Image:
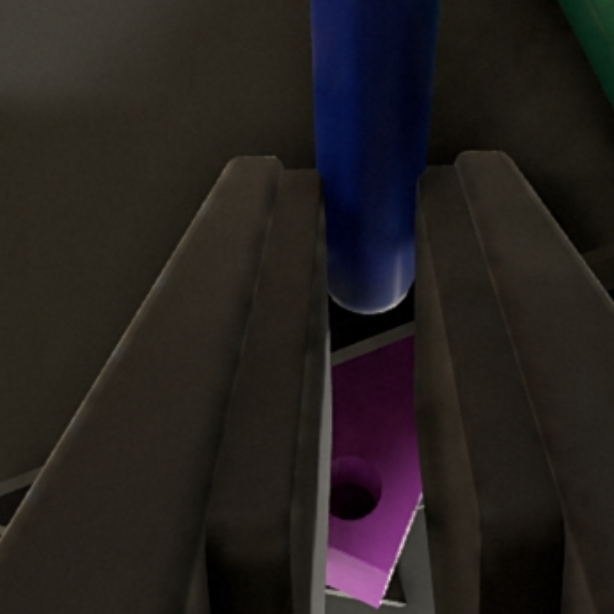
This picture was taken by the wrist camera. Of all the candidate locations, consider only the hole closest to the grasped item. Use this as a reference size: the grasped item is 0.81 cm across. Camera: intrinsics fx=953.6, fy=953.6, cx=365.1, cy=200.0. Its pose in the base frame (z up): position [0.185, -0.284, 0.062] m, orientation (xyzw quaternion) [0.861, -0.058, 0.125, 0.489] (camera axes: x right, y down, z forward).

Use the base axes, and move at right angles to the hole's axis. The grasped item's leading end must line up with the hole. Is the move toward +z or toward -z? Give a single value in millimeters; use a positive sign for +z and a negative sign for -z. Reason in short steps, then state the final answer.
Move to the right ≈ 0.5 mm, along [0.96, -0.02, 0.27]
Move toward the bottom of the picture ≈ -4.2 mm, along [-0.27, 0.00, 0.96]
z: 0.5 × 0.27 + -4.2 × 0.96 = -3.9 mm
Answer: -3.9
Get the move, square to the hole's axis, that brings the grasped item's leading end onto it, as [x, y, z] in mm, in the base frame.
[1.6, 0.0, -3.9]
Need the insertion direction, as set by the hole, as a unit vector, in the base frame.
[-0.02, -1.00, 0.00]
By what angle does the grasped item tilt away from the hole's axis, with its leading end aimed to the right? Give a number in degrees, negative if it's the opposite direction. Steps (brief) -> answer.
Leading end at [367, 286]
20 mm back along its center line: [372, 121]
If it were straight, that would be at [378, 158]
The difference has a component of 6.2 px to the left
At about 14.23 px/mm, that's 6.2 / 14.23 = 0.4 mm
Its rear end leans asin(0.4 / 20) = 1° that way, so its leading end points to the right
Answer: 1
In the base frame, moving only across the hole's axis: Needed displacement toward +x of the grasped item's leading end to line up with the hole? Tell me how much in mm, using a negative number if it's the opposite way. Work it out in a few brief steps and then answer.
Move to the right ≈ 0.5 mm, along [0.96, -0.02, 0.27]
Move toward the bottom of the picture ≈ -4.2 mm, along [-0.27, 0.00, 0.96]
x: 0.5 × 0.96 + -4.2 × -0.27 = 1.6 mm
Answer: 1.6
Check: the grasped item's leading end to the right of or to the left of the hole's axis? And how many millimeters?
0.5 mm left
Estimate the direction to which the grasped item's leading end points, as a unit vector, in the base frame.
[-0.04, -0.98, 0.17]
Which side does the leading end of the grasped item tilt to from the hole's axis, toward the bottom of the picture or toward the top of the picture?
down
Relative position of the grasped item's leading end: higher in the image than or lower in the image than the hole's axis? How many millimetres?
4.2 mm lower
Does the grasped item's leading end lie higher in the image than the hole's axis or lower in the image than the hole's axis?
lower
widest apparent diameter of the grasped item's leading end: 87 px
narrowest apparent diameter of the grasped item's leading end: 70 px
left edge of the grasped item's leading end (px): [323, 285]
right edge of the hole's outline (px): [382, 487]
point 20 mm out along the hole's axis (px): [353, 451]
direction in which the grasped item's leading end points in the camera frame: [-0.02, 0.66, 0.75]
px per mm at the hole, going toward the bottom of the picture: 6.2
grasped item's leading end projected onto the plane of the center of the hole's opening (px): [346, 513]
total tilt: 10 degrees
